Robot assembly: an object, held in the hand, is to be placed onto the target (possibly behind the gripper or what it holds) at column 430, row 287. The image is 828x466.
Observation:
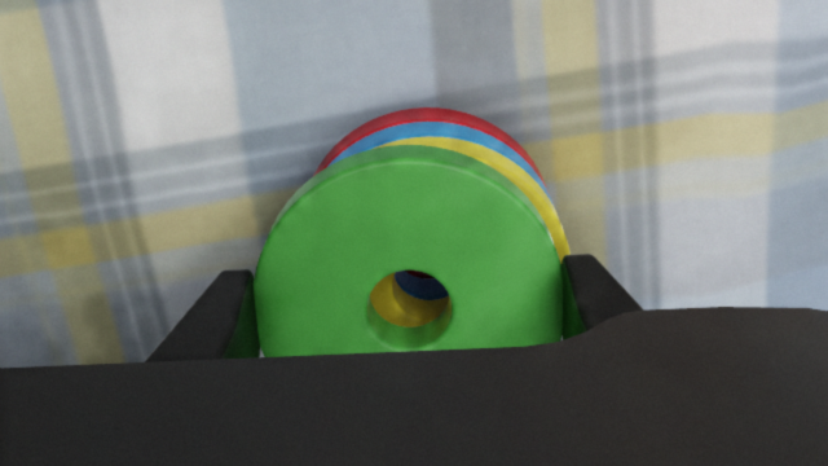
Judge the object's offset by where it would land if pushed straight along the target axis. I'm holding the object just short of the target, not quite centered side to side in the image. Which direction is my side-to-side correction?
Rightward.

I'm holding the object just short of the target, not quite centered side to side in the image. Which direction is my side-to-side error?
Leftward.

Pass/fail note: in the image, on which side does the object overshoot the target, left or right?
Left

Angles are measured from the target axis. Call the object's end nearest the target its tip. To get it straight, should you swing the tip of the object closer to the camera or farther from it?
closer

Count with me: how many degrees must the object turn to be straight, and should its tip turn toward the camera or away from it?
3 degrees, toward the camera.

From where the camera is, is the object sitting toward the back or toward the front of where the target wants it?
front
